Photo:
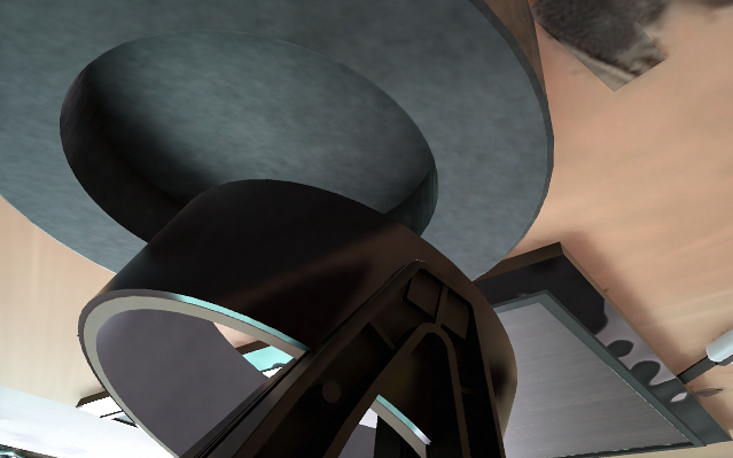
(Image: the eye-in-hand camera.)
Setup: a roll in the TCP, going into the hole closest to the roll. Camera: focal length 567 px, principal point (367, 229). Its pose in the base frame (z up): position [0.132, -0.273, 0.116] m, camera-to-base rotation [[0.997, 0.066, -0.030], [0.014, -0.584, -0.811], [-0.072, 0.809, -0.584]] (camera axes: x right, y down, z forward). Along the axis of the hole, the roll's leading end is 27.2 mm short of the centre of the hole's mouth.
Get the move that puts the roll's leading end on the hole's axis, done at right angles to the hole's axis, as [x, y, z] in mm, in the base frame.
[-20.2, 16.7, 0.0]

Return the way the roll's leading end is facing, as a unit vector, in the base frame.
[0.33, -0.17, -0.93]

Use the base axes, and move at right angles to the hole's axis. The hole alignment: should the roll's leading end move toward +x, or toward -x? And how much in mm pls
-x, 20.2 mm

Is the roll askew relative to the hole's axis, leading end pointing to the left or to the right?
right

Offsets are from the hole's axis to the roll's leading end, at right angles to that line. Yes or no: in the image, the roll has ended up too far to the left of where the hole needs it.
No

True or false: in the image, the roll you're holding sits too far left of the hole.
False

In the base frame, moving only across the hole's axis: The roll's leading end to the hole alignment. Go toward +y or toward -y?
+y

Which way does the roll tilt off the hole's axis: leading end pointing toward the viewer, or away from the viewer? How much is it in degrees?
away, 6.5°

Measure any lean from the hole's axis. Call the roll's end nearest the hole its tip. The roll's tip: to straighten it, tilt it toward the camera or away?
Toward, by 6.5°.

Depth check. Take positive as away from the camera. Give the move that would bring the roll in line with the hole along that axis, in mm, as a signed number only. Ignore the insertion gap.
-12.6

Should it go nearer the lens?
Yes

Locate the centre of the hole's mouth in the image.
(254, 188)

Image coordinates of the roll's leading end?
(330, 331)

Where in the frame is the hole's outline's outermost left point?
(64, 153)

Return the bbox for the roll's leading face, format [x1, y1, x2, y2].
[173, 179, 517, 443]

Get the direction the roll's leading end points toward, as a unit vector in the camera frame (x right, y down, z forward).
[0.40, -0.63, 0.67]

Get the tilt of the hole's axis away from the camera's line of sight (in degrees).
52.1°

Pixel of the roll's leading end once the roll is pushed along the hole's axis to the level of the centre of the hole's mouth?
(341, 235)
